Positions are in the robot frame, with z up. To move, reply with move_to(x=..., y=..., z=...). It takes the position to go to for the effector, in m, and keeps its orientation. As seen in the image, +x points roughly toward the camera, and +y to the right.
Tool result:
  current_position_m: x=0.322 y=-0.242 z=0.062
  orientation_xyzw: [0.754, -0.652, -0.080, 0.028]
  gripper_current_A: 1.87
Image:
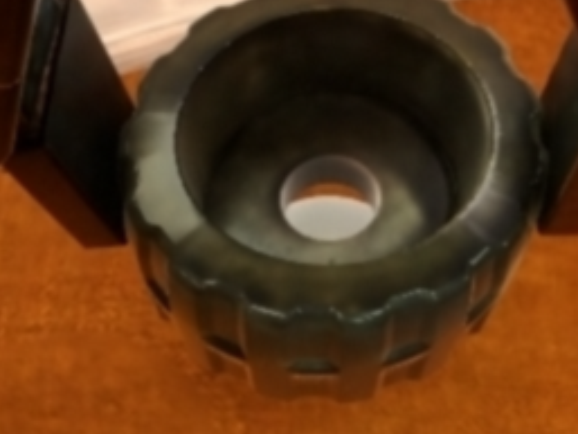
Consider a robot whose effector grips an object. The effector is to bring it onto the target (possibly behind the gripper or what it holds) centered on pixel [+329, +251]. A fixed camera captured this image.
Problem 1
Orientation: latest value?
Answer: [0.754, -0.652, -0.080, 0.028]

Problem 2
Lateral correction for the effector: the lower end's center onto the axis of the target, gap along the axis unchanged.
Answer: move_to(x=0.324, y=-0.241, z=0.062)

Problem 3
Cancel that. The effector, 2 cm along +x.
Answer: move_to(x=0.342, y=-0.242, z=0.062)
